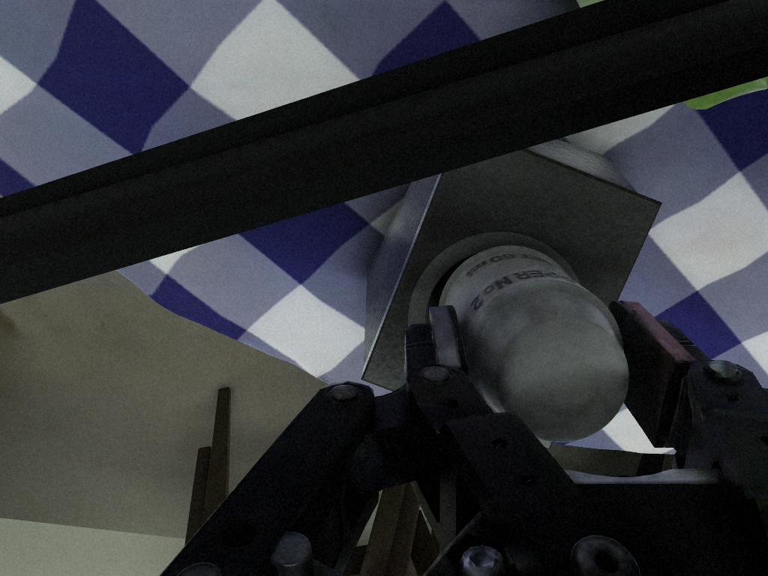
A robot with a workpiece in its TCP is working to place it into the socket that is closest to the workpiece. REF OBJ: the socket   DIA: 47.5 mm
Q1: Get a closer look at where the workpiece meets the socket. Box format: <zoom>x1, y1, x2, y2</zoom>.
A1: <zoom>380, 180, 680, 480</zoom>
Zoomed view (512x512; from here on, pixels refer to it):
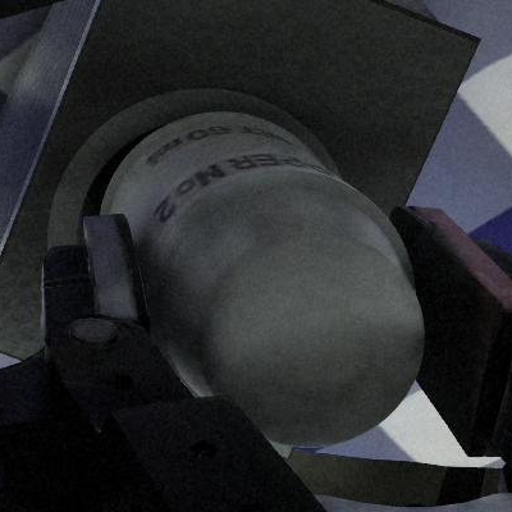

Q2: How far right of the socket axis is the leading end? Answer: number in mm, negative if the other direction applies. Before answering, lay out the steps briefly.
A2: Leading end at [217, 230], socket at [199, 240]
Gap along the axis ≈ 1.2 mm
Pushed straight in, it lands at [216, 229]
Its miss has a component of 16.5 px right
Scale that way ≈ 5.19 px/mm
Offset = 16.5 / 5.19 = 3.2 mm
Final answer: 3.2

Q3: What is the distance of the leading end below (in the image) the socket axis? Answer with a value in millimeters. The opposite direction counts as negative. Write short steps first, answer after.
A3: Leading end at [217, 230], socket at [199, 240]
Gap along the axis ≈ 1.2 mm
Pushed straight in, it lands at [216, 229]
Its miss has a component of 11.8 px up in the image
Scale that way ≈ 5.06 px/mm
Offset = 11.8 / 5.06 = 2.3 mm
Final answer: -2.3

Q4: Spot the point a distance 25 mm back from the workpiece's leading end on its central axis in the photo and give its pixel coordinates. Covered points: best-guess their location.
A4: [243, 261]

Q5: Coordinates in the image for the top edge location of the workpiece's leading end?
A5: [221, 111]

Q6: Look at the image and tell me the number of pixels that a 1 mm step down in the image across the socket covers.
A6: 5.1

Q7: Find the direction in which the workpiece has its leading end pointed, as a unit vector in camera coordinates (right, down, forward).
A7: [0.02, -0.17, 0.99]

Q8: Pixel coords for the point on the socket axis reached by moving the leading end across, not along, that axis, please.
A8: [200, 242]
